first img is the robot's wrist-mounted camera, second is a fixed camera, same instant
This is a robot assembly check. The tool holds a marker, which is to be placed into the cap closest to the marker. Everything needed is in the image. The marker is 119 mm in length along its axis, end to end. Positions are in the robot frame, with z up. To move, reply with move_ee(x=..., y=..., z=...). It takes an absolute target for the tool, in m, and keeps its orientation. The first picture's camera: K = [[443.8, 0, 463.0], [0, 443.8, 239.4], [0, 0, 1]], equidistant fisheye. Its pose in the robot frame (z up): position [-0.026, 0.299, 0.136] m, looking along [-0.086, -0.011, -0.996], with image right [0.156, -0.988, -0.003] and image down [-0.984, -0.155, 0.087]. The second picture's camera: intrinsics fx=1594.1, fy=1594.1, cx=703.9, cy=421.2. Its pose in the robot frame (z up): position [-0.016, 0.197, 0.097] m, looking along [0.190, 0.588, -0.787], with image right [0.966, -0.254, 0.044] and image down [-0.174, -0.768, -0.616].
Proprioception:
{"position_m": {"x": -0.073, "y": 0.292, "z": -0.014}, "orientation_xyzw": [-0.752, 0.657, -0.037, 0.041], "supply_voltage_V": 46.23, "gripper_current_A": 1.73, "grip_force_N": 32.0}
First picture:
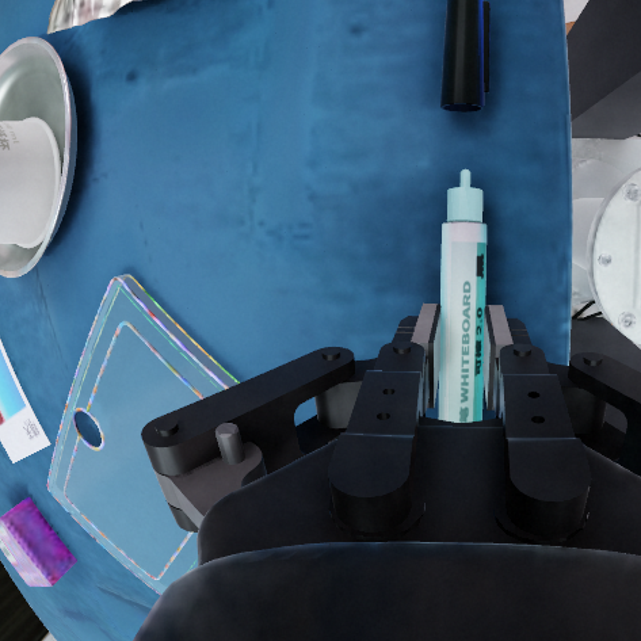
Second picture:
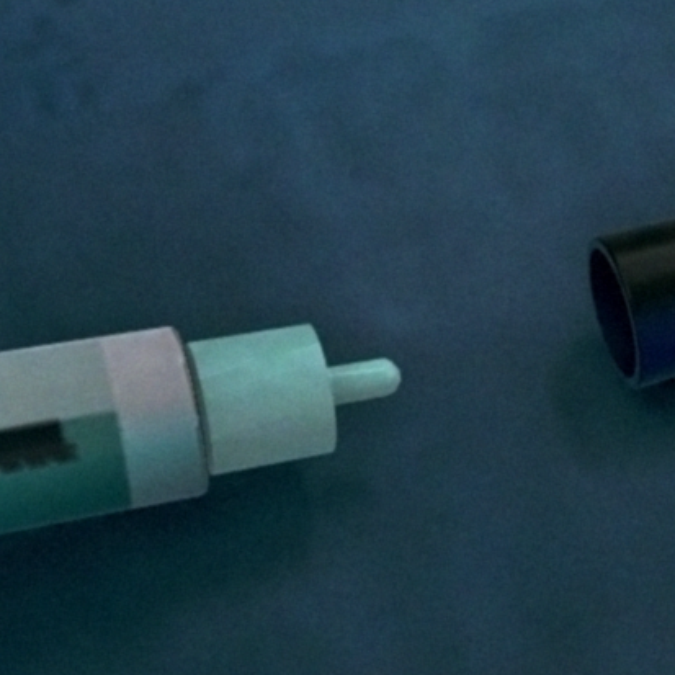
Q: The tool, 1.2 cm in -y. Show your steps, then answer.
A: Now at {"x": -0.073, "y": 0.292, "z": -0.014}
Move by {"x": 0.000, "y": -0.012, "z": 0.000}
x: -0.073 + 0.000 = -0.073
y: 0.292 - 0.012 = 0.280
z: -0.014 + 0.000 = -0.014
Answer: move_ee(x=-0.073, y=0.280, z=-0.014)
